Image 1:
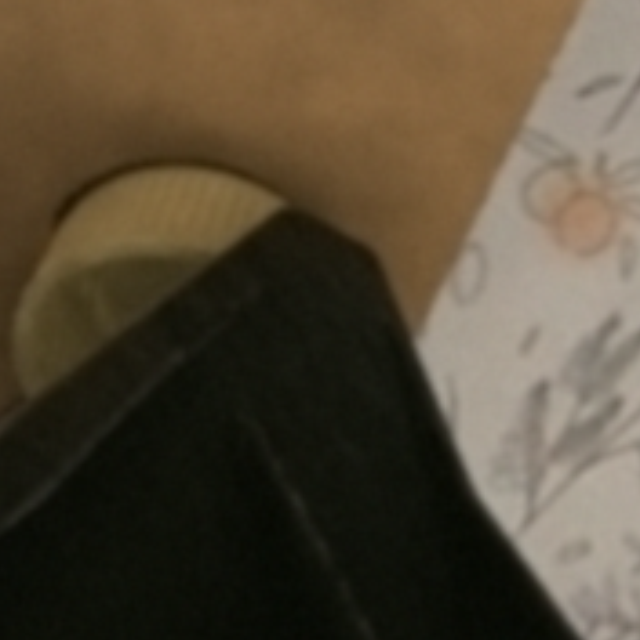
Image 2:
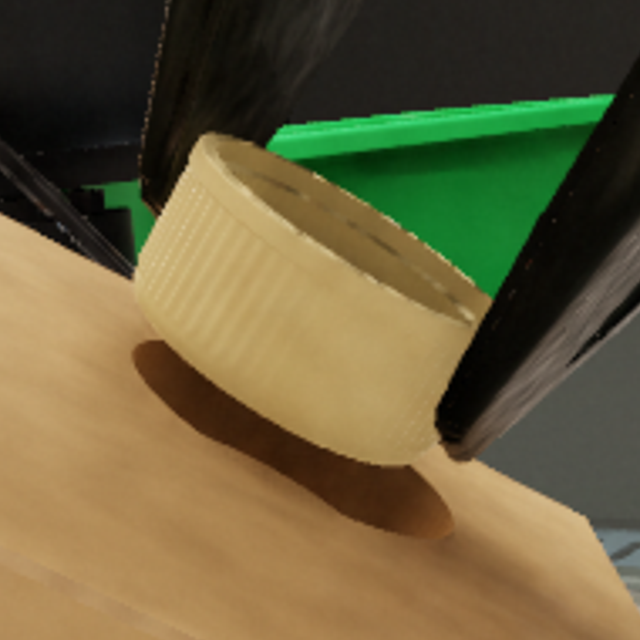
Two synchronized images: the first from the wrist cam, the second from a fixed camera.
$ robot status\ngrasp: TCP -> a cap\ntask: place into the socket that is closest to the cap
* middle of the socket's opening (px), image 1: (186, 287)
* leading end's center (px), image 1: (198, 282)
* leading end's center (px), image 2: (276, 371)
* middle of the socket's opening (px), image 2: (296, 435)
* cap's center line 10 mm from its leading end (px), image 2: (337, 270)
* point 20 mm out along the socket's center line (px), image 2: (413, 225)
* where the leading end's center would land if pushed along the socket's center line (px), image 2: (254, 412)
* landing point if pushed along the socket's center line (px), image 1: (203, 259)
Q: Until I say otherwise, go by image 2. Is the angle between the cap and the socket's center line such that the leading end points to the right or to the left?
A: left
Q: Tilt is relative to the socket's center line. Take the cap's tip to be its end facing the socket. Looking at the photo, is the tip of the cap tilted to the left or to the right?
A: To the left.
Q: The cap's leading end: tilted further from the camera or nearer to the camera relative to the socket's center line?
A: further
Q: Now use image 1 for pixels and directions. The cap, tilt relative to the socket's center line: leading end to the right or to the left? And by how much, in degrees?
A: right, 3°
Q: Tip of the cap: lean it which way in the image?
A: Left
